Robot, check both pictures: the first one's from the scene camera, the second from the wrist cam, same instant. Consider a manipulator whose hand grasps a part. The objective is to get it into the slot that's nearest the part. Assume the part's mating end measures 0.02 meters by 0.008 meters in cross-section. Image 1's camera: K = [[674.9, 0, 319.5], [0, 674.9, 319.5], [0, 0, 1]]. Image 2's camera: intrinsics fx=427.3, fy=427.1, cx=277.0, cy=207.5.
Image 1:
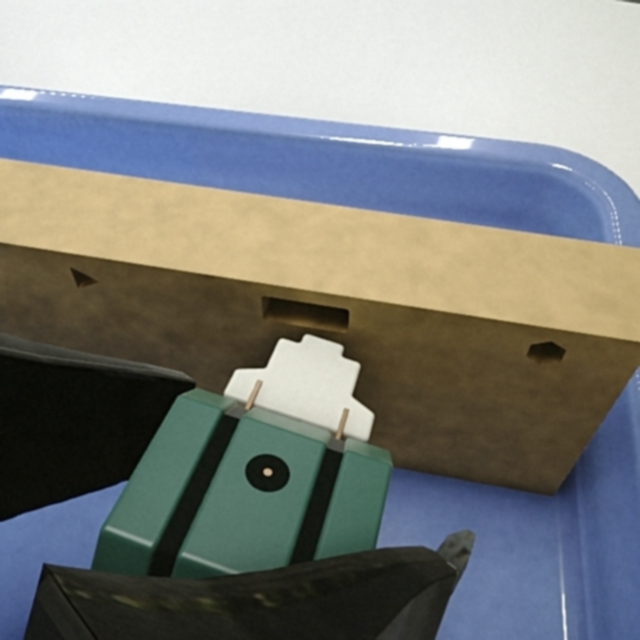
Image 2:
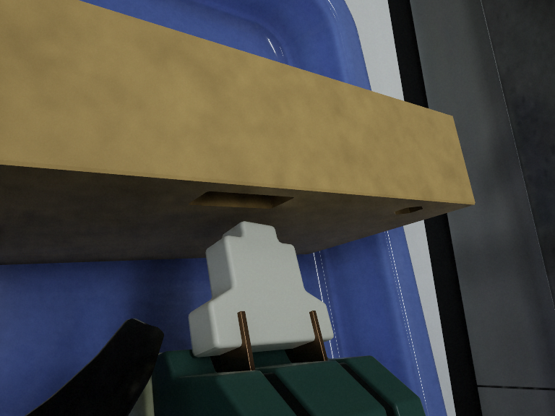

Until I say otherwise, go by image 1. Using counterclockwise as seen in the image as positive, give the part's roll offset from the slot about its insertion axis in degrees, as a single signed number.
-8
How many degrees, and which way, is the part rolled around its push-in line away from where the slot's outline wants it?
8° clockwise.
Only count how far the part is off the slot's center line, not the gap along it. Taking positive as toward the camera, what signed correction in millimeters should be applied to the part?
+6 mm
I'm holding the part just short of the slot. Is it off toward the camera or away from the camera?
It's off away from the camera.
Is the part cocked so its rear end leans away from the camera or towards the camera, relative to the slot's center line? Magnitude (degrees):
towards, 11°
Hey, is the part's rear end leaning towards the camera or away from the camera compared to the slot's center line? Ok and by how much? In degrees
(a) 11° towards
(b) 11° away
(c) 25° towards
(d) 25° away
a
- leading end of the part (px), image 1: (321, 350)
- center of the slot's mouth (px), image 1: (305, 314)
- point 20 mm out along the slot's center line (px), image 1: (286, 383)
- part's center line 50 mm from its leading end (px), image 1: (256, 523)
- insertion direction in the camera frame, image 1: [0.19, -0.76, 0.62]
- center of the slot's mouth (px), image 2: (243, 200)
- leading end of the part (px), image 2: (248, 229)
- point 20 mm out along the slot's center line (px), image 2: (254, 297)
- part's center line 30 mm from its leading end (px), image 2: (274, 368)
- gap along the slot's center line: 5 mm
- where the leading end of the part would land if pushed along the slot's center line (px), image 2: (245, 210)
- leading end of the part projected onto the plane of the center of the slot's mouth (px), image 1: (325, 335)
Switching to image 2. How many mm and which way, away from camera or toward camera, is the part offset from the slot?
9 mm away from the camera.
